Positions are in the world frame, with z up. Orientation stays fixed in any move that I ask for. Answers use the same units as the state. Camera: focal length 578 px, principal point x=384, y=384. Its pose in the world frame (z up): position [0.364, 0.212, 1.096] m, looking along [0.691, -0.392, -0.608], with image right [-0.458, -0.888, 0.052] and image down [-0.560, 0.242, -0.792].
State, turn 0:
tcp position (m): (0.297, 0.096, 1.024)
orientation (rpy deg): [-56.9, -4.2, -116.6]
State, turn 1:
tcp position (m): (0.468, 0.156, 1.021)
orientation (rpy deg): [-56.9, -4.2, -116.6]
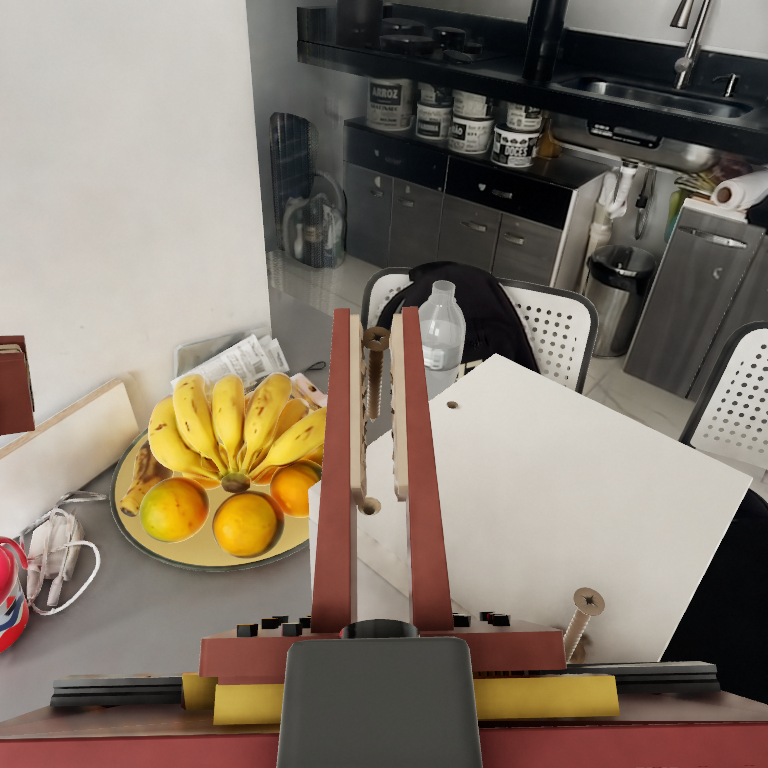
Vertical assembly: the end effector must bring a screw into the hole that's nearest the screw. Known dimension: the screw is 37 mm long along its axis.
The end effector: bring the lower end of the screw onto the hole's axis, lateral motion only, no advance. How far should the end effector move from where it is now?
(-0.001, 0.000, 0.000)
